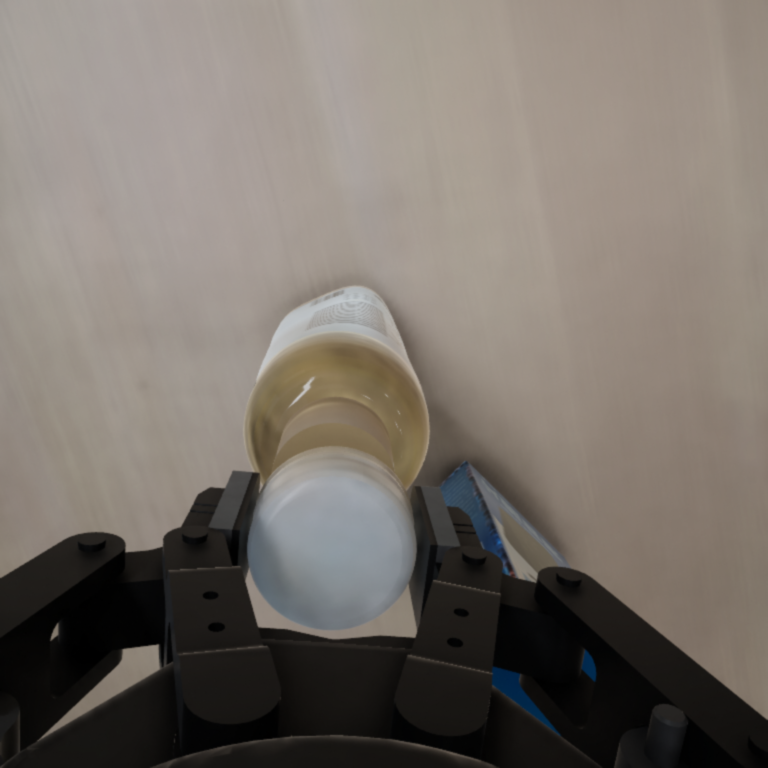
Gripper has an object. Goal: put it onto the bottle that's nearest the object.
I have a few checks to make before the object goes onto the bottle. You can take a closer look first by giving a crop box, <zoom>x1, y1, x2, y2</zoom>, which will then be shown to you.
<zoom>130, 340, 420, 630</zoom>
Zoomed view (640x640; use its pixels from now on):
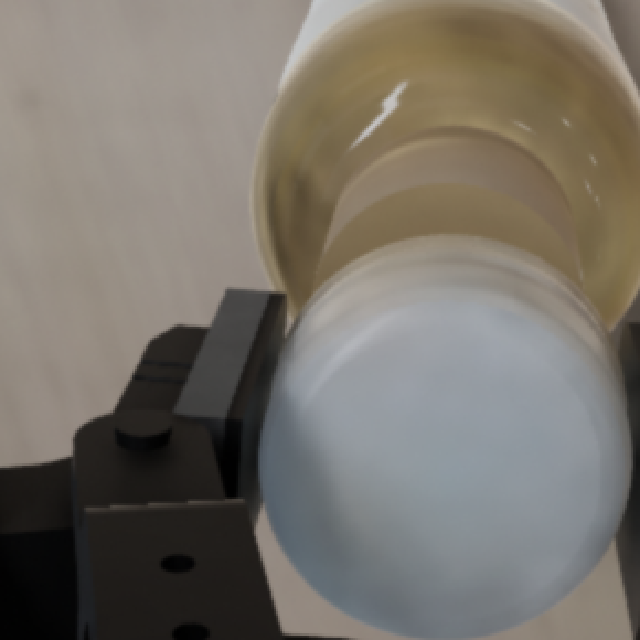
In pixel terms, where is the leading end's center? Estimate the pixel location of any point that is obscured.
(449, 404)
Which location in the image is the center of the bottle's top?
(448, 313)
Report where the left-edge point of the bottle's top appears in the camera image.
(309, 305)
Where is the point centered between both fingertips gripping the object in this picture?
(448, 401)
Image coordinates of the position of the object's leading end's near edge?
(460, 233)
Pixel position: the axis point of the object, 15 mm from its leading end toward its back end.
(447, 454)
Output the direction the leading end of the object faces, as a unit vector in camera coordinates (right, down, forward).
[-0.05, -0.17, 0.98]
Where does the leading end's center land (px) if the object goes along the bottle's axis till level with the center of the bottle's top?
(453, 337)
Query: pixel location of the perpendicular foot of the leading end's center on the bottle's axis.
(443, 378)
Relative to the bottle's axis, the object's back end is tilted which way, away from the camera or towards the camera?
towards
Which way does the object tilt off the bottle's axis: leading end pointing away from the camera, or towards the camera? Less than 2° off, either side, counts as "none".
away
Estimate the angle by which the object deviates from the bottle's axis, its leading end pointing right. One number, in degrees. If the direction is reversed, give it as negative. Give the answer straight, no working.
0
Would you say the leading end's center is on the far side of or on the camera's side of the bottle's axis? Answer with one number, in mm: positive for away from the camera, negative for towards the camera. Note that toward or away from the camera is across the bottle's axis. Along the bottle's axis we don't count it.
3.2
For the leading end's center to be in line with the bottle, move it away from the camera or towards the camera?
towards
